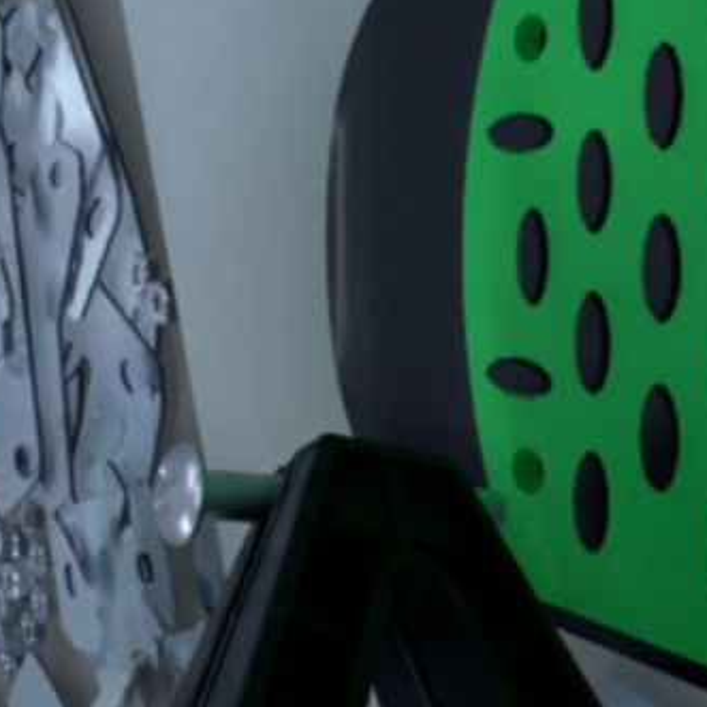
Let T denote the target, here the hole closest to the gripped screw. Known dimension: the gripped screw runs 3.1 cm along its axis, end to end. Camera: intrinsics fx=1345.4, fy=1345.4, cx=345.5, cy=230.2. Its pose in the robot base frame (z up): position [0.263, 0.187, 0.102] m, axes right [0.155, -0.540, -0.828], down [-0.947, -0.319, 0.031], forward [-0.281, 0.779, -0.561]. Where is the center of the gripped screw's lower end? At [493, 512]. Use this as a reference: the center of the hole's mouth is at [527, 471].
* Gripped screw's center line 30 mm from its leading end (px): [175, 493]
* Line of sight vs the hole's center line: 49°
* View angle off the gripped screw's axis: 55°
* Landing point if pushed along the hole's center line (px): [532, 504]
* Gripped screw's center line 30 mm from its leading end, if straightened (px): [187, 571]
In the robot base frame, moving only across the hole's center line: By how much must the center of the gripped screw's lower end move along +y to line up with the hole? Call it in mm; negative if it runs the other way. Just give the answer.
1.4
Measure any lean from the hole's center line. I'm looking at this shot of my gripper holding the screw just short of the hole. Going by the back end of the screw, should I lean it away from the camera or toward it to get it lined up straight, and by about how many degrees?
Toward the camera, 3°
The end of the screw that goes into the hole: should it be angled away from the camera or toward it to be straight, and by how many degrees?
Away from the camera, 3°
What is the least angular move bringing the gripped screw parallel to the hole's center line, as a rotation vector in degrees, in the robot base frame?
[9, -8, 0]
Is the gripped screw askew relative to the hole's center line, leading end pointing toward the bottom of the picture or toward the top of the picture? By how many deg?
Down, 11°
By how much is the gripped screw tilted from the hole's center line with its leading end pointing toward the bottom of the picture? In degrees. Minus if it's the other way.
11
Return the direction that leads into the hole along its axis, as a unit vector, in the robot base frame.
[0.00, 0.00, -1.00]
